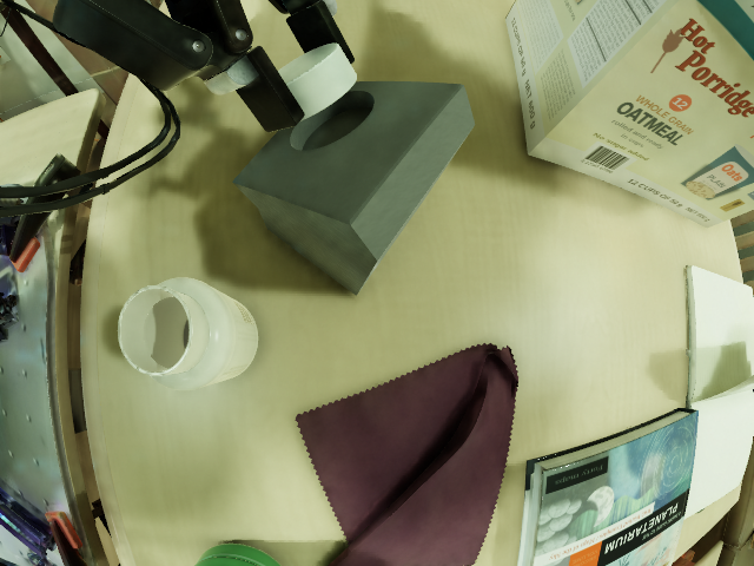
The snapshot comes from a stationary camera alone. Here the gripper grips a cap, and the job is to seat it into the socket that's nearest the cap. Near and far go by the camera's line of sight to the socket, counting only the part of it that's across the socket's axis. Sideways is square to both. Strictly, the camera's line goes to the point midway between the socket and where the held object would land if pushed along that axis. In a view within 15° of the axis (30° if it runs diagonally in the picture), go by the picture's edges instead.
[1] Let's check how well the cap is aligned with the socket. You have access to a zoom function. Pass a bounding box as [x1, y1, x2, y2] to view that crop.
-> [220, 30, 370, 180]
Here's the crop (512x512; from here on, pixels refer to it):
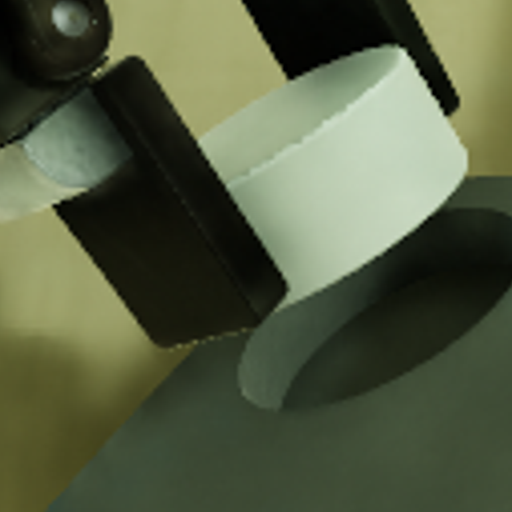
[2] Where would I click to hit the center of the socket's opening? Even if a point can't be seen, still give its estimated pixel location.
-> (376, 300)
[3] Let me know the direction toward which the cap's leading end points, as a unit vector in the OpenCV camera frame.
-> [0.42, 0.53, 0.74]
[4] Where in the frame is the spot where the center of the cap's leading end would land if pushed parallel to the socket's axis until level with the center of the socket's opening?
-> (362, 286)
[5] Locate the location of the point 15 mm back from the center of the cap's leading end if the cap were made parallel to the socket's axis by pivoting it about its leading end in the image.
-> (273, 148)
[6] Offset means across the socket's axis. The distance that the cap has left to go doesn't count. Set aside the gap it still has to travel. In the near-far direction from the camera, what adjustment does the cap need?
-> Move it nearer the camera.
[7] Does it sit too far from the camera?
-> Yes.
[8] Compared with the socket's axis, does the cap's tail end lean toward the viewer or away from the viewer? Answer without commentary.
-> away
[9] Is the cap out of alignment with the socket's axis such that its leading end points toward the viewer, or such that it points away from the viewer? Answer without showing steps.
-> toward
